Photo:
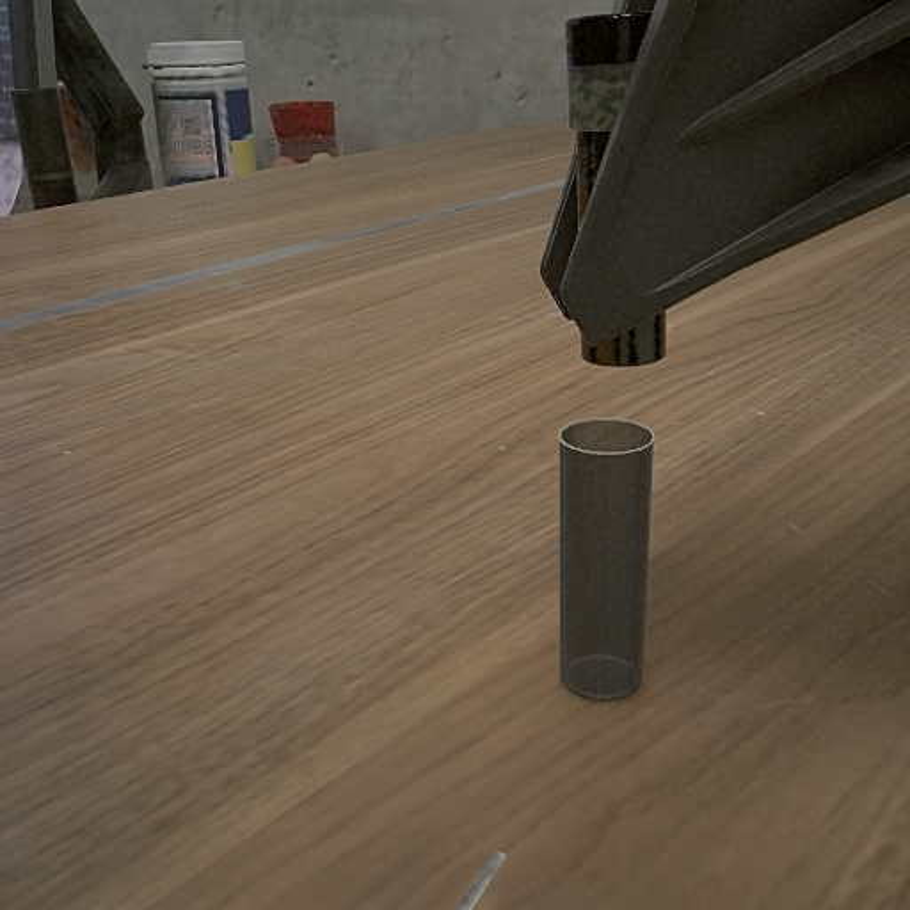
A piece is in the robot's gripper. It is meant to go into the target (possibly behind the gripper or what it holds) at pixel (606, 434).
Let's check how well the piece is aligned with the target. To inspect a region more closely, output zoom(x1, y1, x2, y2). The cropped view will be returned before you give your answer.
zoom(510, 300, 730, 520)
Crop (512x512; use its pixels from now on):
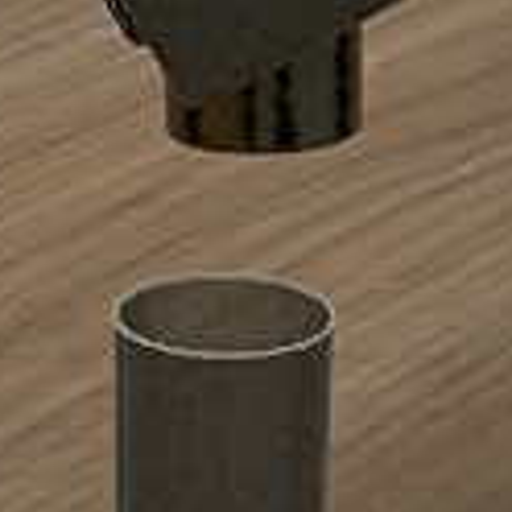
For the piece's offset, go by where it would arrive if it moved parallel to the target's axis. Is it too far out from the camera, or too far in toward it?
Too far in toward the camera, 3.0 mm.
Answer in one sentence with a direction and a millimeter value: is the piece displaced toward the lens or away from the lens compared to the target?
It is displaced 3.0 mm toward the lens.
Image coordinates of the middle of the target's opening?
[223, 312]
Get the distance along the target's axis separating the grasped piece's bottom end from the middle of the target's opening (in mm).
17.1 mm
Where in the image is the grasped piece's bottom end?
[263, 131]
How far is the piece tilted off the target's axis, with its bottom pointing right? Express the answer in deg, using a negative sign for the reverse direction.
2
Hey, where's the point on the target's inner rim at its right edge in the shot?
[330, 314]
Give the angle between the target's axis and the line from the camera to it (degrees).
68 deg
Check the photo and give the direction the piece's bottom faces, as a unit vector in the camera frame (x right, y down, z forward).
[0.06, 0.94, 0.34]
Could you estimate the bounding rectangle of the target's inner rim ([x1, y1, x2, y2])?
[118, 275, 329, 352]
